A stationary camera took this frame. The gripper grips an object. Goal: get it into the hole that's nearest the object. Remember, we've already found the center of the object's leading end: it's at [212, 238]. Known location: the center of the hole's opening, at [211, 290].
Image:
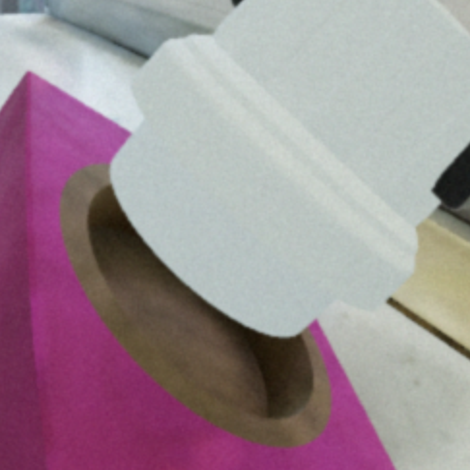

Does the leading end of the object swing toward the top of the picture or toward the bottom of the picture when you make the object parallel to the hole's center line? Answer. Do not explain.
up
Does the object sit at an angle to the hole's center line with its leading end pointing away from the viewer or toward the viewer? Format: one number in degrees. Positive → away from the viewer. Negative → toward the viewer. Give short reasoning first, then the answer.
If it were straight, the object would be seen about 69° from end-on
It's seen about 71° from end-on
Its rear end leans 71 - 69 = 2° away from the viewer, so its leading end points toward the viewer
=> -2
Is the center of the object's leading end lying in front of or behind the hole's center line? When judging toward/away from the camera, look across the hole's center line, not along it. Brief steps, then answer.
Leading end at [212, 238], hole at [211, 290]
Gap along the axis ≈ 2.3 mm
Pushed straight in, it lands at [206, 245]
Its miss has a component of 27.2 px away from the viewer
Scale that way ≈ 1.8 px/mm
Offset = 27.2 / 1.8 = 15.1 mm
=> behind
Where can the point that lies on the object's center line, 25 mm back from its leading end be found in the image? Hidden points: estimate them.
[288, 158]
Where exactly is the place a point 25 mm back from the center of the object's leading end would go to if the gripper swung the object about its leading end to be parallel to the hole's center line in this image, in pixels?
[290, 161]
